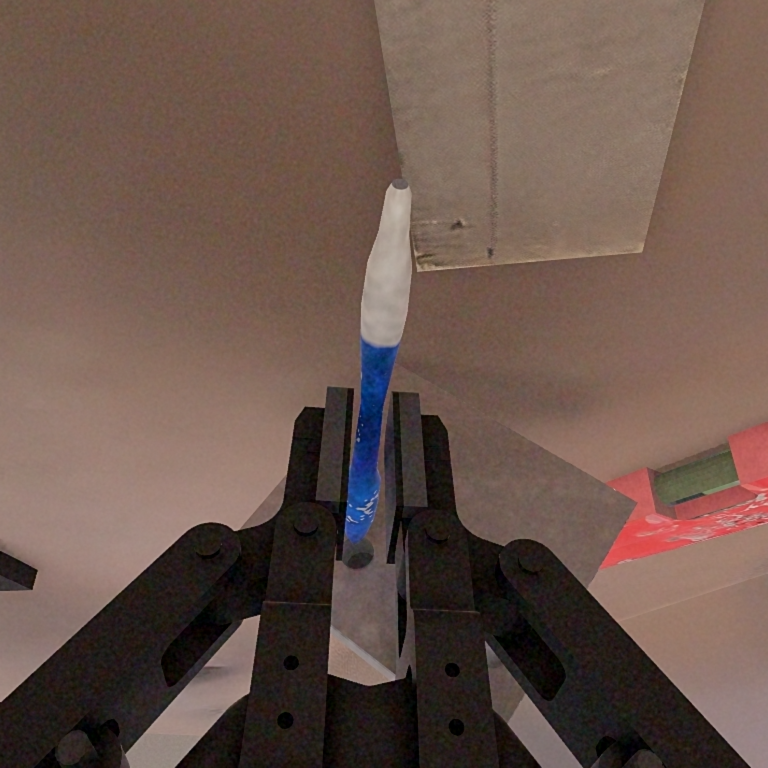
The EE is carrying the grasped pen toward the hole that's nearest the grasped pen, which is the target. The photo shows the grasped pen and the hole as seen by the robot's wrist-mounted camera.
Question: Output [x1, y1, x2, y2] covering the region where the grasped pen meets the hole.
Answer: [290, 490, 400, 600]
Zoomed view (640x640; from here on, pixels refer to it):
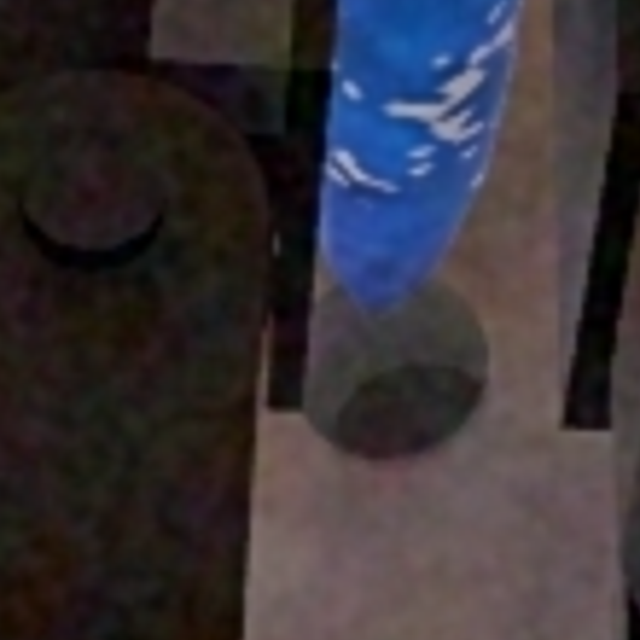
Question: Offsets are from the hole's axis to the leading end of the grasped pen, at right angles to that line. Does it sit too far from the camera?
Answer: Yes.
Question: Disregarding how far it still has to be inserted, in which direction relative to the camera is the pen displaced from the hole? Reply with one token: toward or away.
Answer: away
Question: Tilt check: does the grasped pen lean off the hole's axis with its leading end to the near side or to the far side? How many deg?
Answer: Near side, 1°
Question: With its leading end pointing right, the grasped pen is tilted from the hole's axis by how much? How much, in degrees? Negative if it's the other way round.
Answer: -10
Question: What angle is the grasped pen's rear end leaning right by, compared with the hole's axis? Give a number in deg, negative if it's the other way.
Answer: 10
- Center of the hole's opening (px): [389, 362]
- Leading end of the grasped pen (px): [374, 307]
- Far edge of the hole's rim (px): [360, 271]
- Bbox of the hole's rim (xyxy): [291, 267, 488, 460]
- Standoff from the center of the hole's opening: 0.0077 m
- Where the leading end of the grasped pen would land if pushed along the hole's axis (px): [387, 349]
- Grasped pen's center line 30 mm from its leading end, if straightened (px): [313, 121]
